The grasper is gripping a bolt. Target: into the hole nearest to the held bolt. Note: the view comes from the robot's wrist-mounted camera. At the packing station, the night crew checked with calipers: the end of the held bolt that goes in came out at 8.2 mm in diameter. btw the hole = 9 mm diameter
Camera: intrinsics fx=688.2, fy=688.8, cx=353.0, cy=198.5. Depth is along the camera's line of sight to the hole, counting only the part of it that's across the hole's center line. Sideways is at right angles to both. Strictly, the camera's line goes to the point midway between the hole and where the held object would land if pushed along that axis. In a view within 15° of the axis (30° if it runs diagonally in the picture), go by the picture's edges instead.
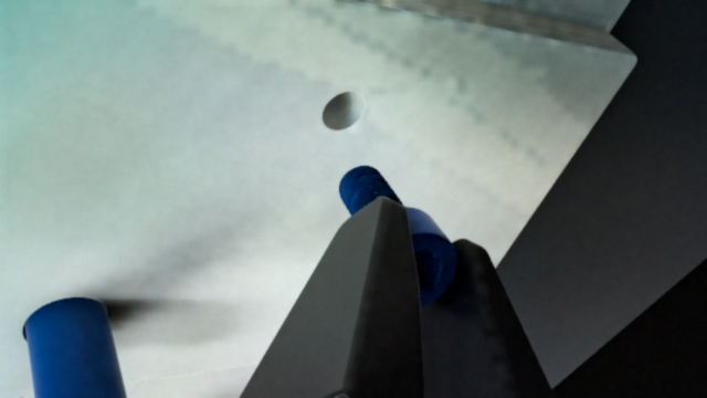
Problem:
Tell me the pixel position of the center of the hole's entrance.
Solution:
(344, 111)

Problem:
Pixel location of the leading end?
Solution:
(360, 185)

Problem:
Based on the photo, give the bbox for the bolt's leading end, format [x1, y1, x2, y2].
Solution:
[337, 163, 382, 206]

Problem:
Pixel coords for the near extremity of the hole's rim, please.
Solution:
(335, 97)

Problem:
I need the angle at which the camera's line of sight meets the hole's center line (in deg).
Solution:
44.4

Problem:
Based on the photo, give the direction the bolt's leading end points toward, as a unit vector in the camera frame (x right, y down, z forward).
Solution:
[-0.27, -0.44, 0.86]

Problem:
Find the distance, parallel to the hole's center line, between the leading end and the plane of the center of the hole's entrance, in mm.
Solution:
20 mm

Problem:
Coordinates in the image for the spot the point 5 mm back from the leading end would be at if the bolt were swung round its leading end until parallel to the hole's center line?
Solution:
(372, 204)

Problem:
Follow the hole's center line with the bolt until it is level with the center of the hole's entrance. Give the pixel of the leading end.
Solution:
(316, 117)

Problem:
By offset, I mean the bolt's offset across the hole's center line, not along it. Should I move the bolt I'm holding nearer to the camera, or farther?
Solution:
I should move it farther.

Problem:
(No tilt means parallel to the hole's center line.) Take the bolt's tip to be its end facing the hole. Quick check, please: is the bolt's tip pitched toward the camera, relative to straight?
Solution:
No

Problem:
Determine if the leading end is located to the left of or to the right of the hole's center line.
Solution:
left

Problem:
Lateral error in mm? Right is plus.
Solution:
-5 mm

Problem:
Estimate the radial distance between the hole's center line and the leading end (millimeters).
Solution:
6
